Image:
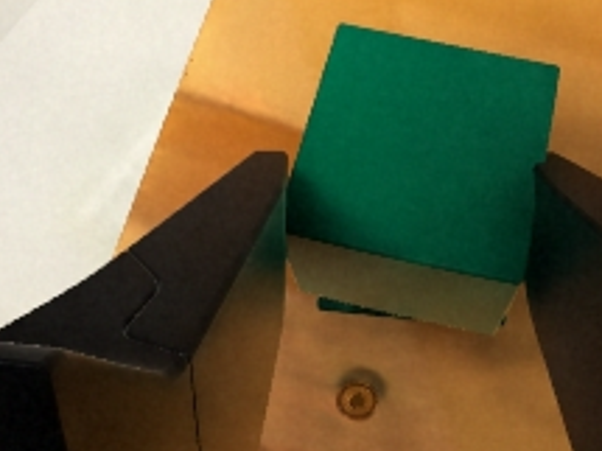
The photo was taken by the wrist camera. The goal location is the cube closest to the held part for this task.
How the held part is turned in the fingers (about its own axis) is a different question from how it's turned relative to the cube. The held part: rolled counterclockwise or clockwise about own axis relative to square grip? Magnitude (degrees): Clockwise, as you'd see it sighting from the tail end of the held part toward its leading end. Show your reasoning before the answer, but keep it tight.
Across its leading end, its midline runs from (323, 202) to (514, 243)
Square in the fingers, that would run from (320, 225) to (515, 219)
So it's rolled about 15° clockwise
=> Clockwise, 15°
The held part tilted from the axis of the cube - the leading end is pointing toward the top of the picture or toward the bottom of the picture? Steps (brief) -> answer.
Leading end at (418, 223)
20 mm back along its center line: (422, 173)
If it were straight, that would be at (423, 206)
The difference has a component of 34.0 px toward the top of the picture
At about 7.7 px/mm, that's 34.0 / 7.7 = 4.4 mm
Its tail end leans asin(4.4 / 20) = 13° that way, so its leading end points toward the bottom of the picture
=> Down
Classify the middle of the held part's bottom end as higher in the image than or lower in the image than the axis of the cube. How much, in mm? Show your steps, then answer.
Leading end at (418, 223), cube at (420, 226)
Gap along the axis ≈ 5.3 mm
Pushed straight on, it lands at (417, 227)
Its miss has a component of 0.8 px toward the bottom of the picture
Scale that way ≈ 6.35 px/mm
Offset = 0.8 / 6.35 = 0.1 mm
=> Lower, 0.1 mm
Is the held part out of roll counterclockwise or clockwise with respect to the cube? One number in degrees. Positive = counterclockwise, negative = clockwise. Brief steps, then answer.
Across its leading end, its midline runs from (323, 202) to (514, 243)
Matched to the cube, that would run from (321, 213) to (515, 231)
So it's rolled about 8° clockwise
=> -8
